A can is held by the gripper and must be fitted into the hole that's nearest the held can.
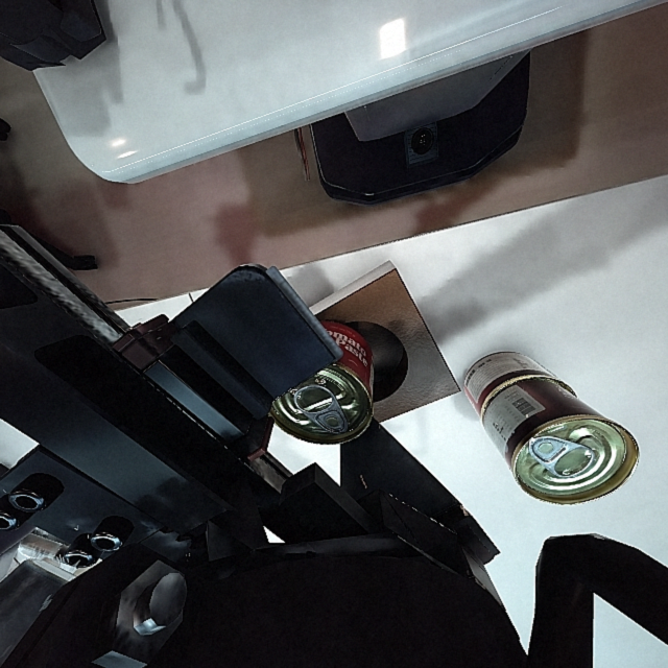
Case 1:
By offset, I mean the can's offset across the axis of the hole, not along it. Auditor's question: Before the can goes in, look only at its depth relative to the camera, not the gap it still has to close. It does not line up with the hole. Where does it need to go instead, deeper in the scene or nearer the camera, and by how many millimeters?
Deeper in the scene, 2 mm

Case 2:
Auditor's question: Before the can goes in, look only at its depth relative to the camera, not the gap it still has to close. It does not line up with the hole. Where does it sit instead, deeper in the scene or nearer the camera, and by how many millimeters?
Nearer the camera, 2 mm

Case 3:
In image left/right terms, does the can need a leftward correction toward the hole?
No

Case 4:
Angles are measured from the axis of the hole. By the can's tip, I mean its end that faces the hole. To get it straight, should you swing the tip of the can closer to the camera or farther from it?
farther
